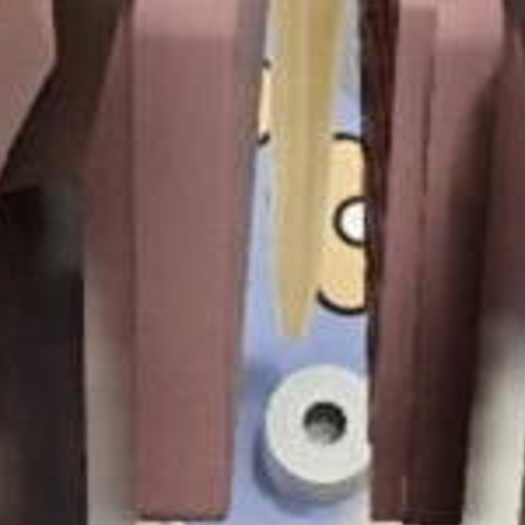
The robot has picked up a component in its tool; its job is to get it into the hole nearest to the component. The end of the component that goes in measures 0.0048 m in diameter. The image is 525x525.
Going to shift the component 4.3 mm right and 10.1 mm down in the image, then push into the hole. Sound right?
No. Tilt the component's back end 2.3 degrees down in the image, pivoting on its bottom. Then make that move, and guide it straight in.
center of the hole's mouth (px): (324, 423)
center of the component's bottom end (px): (292, 329)
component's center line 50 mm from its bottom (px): (299, 179)
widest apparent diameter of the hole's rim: 45 px
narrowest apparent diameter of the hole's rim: 44 px
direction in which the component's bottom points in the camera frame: [-0.07, 0.47, 0.88]
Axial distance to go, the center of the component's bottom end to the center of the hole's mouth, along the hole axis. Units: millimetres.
Hard to tell when looking along the axis: about 0 to 16 mm. A look from the side would settle it.
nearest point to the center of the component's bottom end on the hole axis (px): (326, 411)
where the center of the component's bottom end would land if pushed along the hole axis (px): (292, 342)
